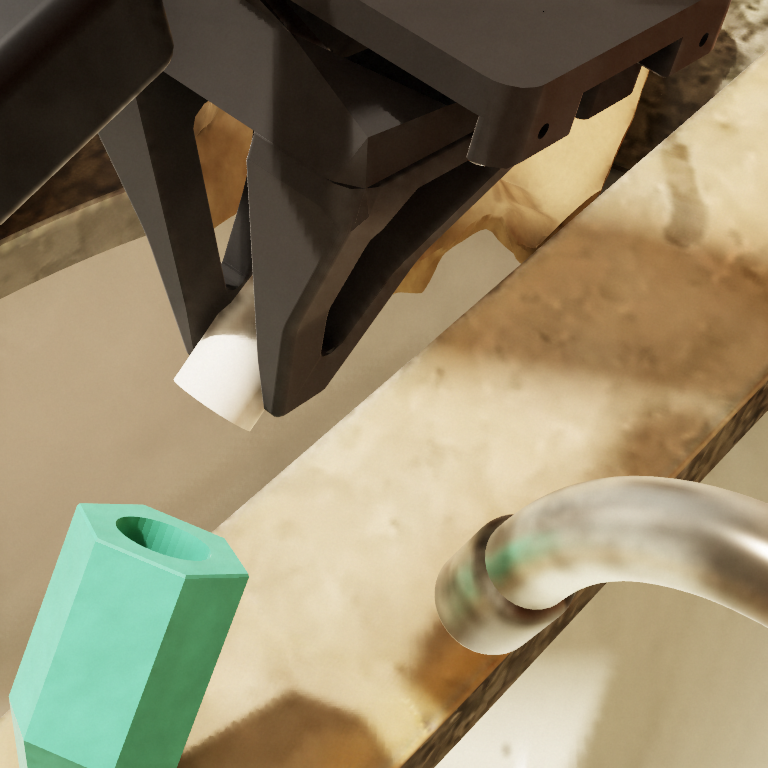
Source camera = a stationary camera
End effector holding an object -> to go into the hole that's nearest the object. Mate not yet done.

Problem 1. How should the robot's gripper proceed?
Tilt the object's rear end 13.9° to the left and 7.7° toward the viewer, pivoting on its leading end. Then guide it straight in.
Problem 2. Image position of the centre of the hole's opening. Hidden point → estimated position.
(163, 538)
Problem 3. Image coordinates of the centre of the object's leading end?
(212, 405)
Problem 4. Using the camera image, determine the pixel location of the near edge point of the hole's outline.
(158, 552)
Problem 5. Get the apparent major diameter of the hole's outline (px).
101 px
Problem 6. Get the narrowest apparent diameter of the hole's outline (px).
30 px
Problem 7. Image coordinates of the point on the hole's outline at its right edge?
(211, 555)
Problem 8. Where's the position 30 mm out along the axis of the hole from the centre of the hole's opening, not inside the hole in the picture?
(218, 390)
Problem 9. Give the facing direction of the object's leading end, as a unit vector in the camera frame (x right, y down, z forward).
[-0.56, 0.83, 0.03]
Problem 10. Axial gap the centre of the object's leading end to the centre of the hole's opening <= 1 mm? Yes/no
No
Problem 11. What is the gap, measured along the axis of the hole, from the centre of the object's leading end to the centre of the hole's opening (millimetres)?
27.0 mm
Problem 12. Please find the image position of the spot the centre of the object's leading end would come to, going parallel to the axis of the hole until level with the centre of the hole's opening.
(163, 538)
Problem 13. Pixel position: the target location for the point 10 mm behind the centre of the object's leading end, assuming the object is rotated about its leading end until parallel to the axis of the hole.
(230, 354)
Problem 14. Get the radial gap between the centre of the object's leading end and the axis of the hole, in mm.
0.3 mm
